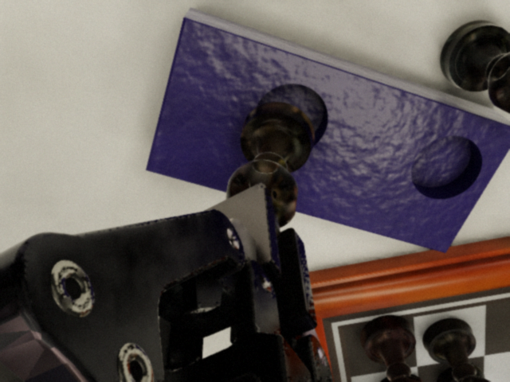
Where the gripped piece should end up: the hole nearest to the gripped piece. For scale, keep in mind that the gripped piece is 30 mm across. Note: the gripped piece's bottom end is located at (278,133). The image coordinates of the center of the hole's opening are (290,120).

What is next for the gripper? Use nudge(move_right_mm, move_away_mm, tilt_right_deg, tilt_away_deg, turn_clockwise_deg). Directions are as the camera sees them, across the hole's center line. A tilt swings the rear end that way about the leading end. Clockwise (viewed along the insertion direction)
nudge(6.1, -3.0, 13, -4, 0)
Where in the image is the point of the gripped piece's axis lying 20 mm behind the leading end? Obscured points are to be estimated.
(271,158)
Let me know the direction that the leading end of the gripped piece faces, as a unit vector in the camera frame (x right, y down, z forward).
[0.18, -0.57, 0.80]
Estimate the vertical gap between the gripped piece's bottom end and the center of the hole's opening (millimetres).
4.4
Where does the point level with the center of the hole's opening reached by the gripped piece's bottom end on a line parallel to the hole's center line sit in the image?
(278,130)
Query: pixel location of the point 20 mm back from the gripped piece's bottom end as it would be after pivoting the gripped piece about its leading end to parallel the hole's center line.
(282,153)
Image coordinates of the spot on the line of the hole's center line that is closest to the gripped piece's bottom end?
(291,124)
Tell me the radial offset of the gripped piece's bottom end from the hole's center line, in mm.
6.8
